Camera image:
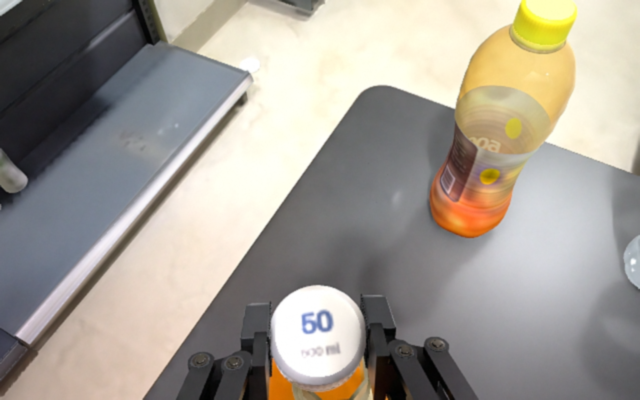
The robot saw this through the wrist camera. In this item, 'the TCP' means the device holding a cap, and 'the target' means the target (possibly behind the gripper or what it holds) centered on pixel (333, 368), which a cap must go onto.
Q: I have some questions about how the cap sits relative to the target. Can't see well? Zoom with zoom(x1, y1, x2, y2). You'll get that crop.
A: zoom(240, 250, 390, 400)
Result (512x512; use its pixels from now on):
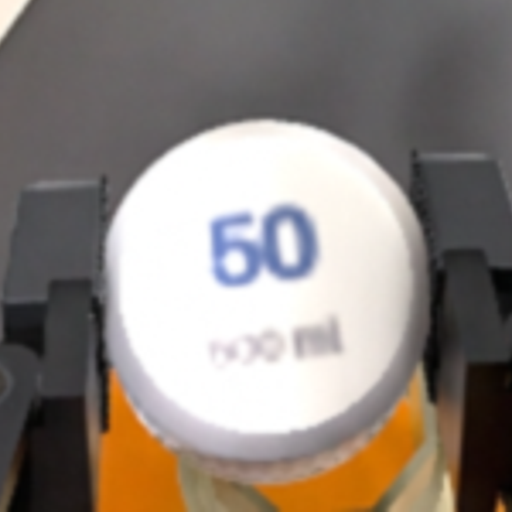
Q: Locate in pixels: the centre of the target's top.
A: (320, 405)
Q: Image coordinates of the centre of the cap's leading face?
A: (264, 320)
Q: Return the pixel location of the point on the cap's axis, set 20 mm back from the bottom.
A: (265, 281)
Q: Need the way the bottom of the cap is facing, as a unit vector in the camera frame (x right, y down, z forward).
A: [-0.01, 0.44, 0.90]
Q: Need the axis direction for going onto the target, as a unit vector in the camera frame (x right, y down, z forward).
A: [0.02, 0.55, 0.83]
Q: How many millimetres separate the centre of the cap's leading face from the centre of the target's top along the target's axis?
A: Unclear when looking along the axis: roughly 0 to 15 mm. A side view would help.
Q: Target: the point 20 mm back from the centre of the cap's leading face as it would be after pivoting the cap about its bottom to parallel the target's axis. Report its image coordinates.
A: (260, 254)
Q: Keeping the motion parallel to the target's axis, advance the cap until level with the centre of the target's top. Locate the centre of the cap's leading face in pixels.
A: (267, 353)
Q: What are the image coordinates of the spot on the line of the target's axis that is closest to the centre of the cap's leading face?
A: (320, 374)
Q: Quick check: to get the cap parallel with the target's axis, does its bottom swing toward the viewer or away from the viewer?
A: toward
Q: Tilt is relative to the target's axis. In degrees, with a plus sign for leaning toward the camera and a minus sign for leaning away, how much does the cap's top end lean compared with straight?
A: +7°
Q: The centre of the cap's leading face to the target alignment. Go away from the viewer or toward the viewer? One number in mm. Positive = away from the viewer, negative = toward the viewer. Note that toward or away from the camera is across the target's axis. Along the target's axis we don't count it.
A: -5.8
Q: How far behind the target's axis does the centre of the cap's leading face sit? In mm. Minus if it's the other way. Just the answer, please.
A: 5.8
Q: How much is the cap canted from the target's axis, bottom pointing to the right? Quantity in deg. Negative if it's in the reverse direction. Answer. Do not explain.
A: -1
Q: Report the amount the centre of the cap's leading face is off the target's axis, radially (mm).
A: 8.1 mm
